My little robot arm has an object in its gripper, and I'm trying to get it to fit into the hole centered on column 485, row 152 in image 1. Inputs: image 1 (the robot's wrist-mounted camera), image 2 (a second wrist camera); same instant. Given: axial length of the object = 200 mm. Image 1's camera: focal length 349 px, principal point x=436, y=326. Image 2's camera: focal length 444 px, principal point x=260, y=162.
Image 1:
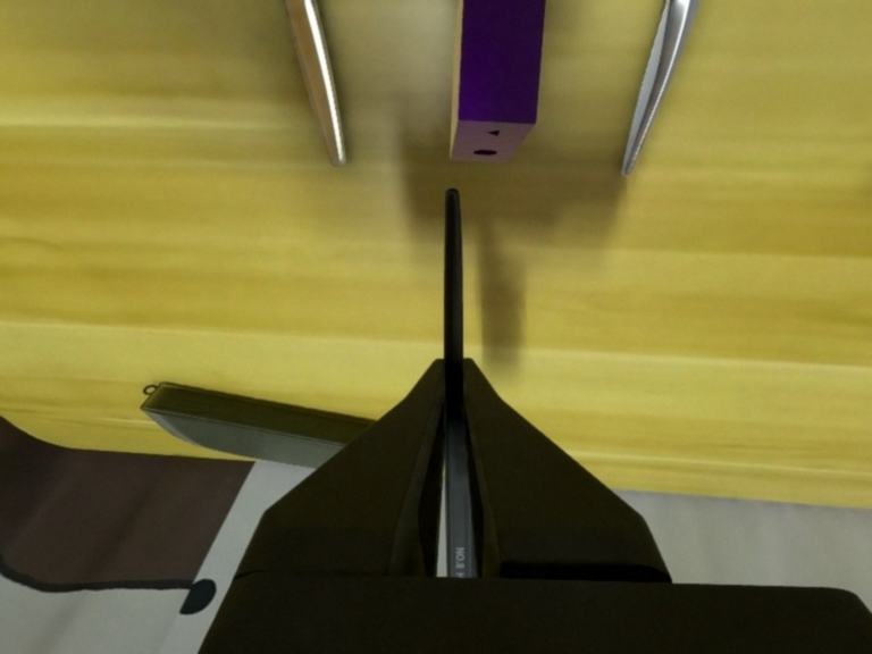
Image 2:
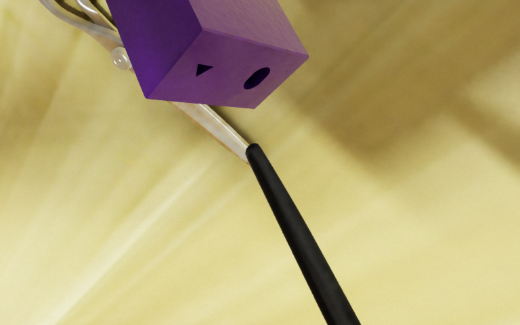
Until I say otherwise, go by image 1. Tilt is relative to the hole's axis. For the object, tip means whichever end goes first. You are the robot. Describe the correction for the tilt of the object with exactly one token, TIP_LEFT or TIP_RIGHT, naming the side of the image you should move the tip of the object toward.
TIP_RIGHT

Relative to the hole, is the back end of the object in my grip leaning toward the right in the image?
Yes

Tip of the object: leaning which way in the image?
Left

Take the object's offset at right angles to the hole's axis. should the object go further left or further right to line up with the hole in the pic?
further right

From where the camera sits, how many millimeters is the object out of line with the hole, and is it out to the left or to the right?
9.8 mm, to the left
